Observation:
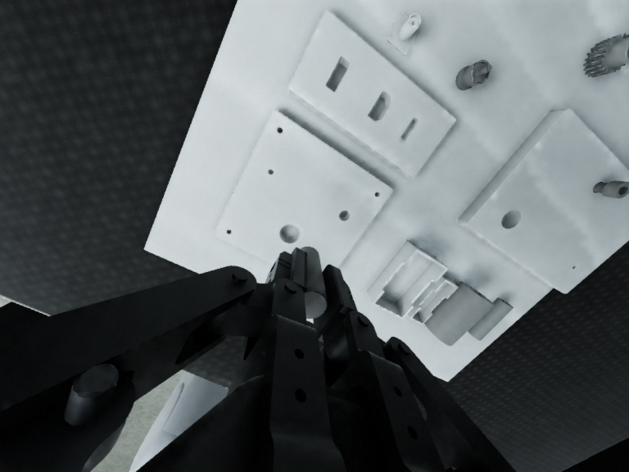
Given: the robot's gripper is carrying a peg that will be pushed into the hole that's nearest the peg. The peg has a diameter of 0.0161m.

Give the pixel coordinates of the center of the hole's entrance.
[289, 234]

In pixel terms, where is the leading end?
[307, 257]

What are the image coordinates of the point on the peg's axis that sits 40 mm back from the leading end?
[309, 293]

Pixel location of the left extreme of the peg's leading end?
[295, 256]

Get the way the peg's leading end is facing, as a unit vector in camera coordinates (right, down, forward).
[-0.06, -0.36, 0.93]

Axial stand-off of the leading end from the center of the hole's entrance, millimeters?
45 mm

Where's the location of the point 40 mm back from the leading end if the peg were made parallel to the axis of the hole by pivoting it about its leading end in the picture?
[309, 293]

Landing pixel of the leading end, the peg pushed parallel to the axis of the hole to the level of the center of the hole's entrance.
[305, 233]

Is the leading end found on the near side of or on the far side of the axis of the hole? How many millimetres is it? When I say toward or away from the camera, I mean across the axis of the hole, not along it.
Near side, 1 mm
